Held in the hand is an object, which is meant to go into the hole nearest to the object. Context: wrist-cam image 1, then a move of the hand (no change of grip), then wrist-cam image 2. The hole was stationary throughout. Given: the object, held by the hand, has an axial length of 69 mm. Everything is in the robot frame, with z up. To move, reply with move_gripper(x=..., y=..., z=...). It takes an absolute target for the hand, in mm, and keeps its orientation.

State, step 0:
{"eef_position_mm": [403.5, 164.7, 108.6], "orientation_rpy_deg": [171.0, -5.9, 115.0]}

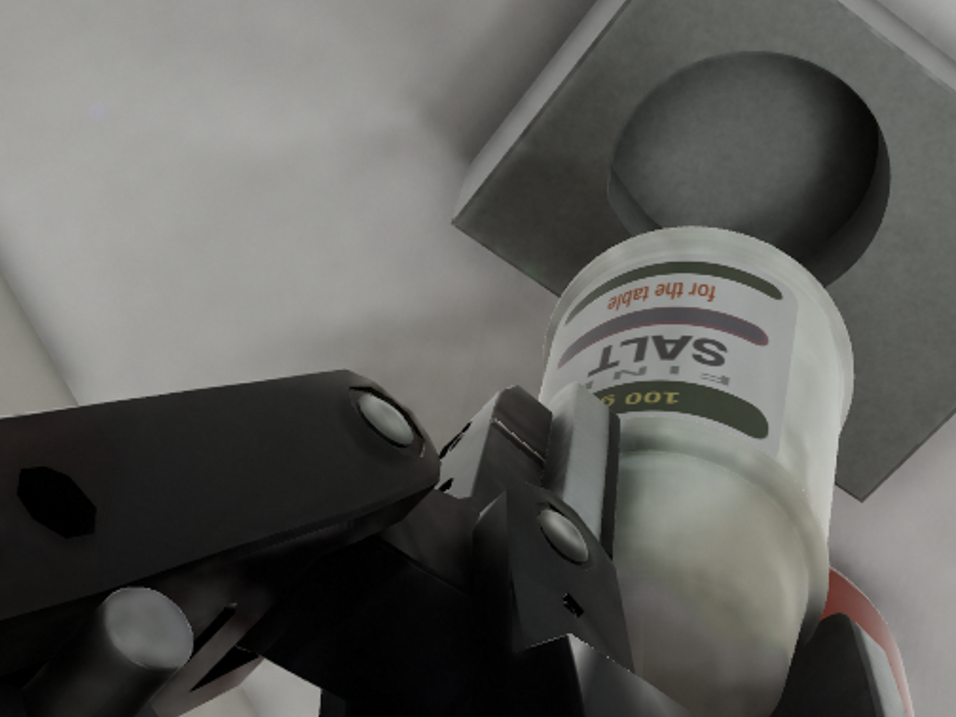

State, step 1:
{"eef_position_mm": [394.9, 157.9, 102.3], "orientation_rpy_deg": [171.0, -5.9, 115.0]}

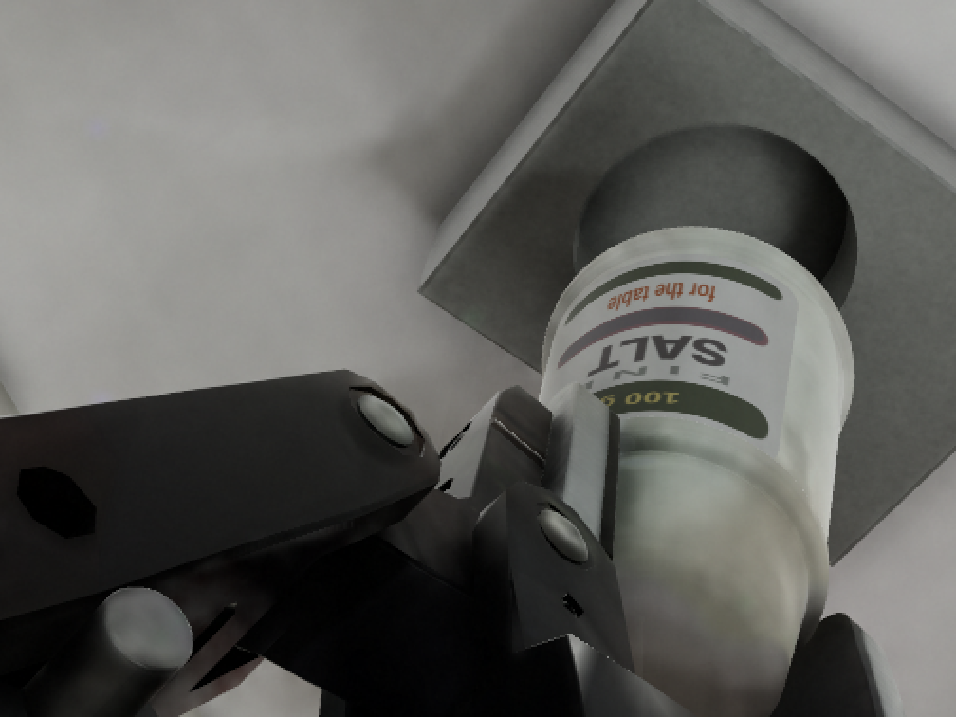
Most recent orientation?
[171.0, -5.9, 115.0]
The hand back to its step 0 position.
move_gripper(x=403.5, y=164.7, z=108.6)
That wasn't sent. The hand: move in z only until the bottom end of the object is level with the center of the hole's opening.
move_gripper(x=394.9, y=157.9, z=75.2)
